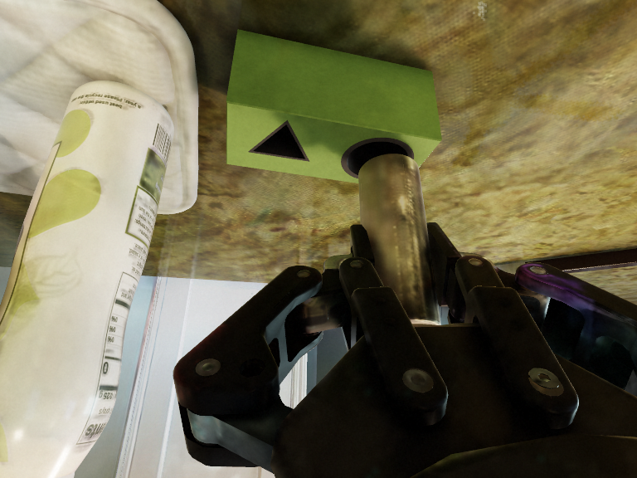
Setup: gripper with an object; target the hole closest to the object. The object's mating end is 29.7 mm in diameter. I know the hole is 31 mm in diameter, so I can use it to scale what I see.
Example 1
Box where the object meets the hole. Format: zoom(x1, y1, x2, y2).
zoom(280, 110, 540, 370)
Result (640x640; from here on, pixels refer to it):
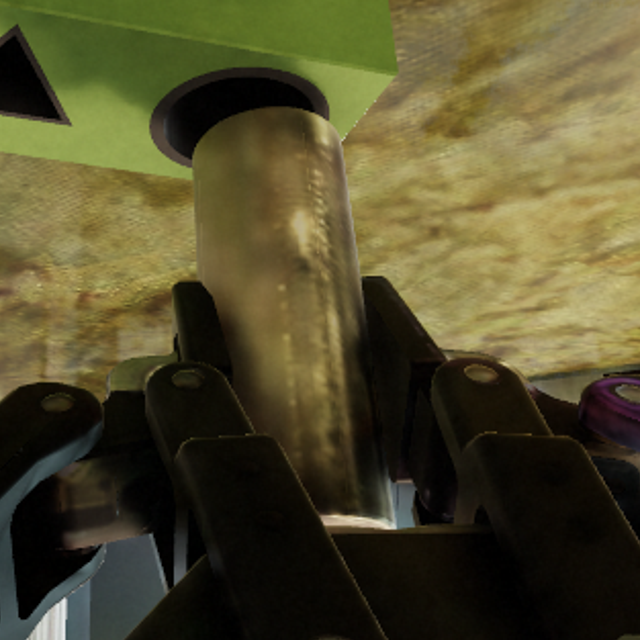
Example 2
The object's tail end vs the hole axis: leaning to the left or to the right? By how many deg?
1 degree right
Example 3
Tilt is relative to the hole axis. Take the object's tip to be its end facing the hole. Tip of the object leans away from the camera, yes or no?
Yes
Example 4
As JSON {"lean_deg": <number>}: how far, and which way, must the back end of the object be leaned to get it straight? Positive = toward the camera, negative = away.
{"lean_deg": -4}
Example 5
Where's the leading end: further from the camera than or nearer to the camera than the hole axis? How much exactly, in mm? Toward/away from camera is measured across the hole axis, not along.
0.1 mm nearer
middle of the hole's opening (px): (238,125)
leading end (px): (265,154)
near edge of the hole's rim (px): (234,77)
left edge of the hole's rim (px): (163,132)
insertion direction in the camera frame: [0.02, -0.91, 0.41]
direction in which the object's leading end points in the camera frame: [0.01, -0.88, 0.47]
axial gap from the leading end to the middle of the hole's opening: 7.8 mm
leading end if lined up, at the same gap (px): (240,156)
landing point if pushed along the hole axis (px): (263,122)
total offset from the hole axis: 5.2 mm
